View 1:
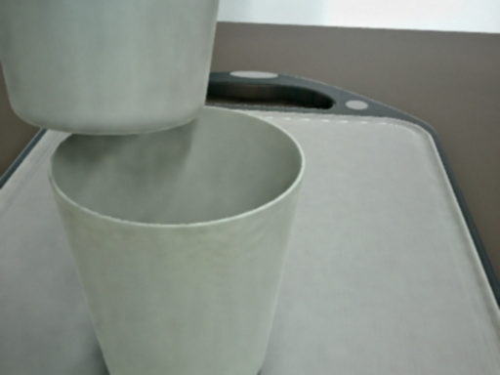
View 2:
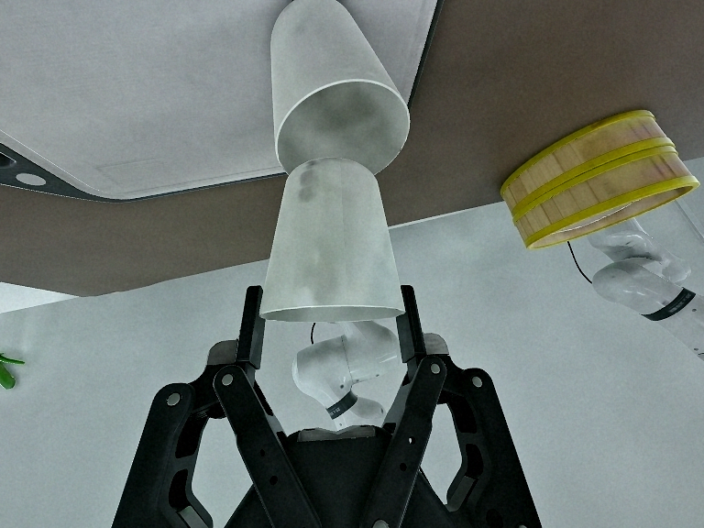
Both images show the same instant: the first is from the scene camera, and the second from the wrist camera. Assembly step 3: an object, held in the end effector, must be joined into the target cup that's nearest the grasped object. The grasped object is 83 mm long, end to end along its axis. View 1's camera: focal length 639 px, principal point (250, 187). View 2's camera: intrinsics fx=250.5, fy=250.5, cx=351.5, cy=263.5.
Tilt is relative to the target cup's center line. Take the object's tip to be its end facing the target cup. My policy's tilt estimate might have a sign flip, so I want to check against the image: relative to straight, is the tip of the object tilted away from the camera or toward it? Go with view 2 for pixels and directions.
The tip is tilted away from the camera.
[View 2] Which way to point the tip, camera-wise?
Toward the camera.
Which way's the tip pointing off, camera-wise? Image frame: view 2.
Away from the camera.
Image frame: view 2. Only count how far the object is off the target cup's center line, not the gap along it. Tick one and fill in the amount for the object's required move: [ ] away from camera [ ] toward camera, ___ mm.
Toward camera, 20.3 mm
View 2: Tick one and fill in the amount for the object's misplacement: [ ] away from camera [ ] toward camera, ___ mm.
Away from camera, 20.3 mm
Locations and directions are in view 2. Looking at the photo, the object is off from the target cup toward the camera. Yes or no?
No
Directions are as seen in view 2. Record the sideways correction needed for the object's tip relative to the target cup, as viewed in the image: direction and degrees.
Left, 12°
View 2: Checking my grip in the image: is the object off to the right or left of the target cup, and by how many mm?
Left, 13.2 mm
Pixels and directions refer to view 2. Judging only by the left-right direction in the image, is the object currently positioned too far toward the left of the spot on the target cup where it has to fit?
Yes
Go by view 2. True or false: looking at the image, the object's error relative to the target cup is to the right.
False
